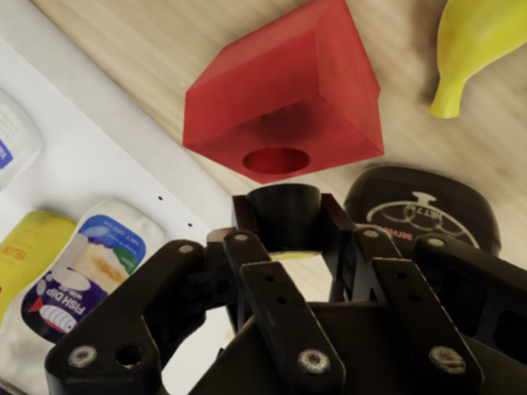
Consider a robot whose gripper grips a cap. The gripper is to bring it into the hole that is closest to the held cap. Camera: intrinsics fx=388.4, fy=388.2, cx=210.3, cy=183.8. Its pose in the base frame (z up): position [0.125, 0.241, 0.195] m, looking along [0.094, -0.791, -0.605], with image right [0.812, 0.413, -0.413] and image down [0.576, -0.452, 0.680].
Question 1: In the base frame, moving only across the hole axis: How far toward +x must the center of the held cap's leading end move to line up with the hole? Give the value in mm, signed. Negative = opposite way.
8
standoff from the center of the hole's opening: 26 mm
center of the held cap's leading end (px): (282, 194)

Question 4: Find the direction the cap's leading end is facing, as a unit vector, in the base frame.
[-0.54, 0.17, -0.83]

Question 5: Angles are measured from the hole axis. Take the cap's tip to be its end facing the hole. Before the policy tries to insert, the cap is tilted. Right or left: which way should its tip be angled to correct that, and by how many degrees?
Right, 3 degrees

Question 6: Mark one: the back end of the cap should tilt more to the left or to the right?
left
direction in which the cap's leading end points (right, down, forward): [-0.03, -0.95, 0.32]

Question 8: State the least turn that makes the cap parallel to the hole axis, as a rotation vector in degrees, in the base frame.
[0, -4, -1]

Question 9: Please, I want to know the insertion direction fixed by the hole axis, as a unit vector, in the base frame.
[-0.48, 0.17, -0.86]
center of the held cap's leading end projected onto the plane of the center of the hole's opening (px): (280, 140)

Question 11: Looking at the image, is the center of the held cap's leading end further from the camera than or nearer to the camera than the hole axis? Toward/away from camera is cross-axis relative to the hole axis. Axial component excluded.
nearer

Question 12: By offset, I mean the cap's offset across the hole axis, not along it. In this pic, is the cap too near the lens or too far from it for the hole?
Too near
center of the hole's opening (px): (276, 162)
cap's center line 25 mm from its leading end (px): (287, 252)

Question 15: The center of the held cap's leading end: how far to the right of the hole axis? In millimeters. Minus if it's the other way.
3

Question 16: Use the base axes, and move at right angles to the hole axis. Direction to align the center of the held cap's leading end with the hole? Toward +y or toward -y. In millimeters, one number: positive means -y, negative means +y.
21

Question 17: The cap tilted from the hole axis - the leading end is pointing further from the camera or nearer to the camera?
nearer
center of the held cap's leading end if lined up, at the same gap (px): (277, 210)
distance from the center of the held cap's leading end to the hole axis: 24 mm
